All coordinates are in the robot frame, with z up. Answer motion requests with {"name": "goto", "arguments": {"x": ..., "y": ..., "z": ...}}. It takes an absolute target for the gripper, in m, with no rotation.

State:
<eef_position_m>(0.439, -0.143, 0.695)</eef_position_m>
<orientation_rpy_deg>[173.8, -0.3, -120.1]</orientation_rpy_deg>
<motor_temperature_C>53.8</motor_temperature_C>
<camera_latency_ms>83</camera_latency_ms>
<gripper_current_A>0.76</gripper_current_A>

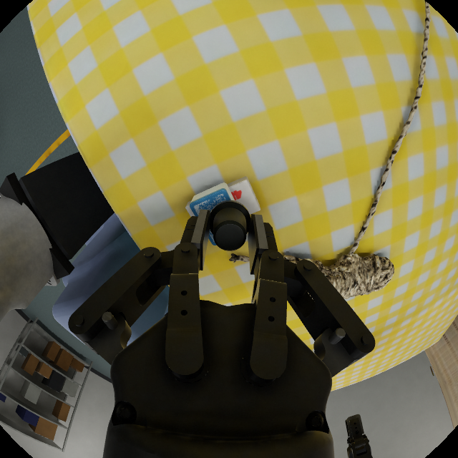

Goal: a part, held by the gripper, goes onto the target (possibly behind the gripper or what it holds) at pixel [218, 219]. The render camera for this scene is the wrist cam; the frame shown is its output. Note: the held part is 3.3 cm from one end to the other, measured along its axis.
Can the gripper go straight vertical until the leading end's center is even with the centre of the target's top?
{"name": "goto", "arguments": {"x": 0.439, "y": -0.143, "z": 0.690}}
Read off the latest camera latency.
83 ms
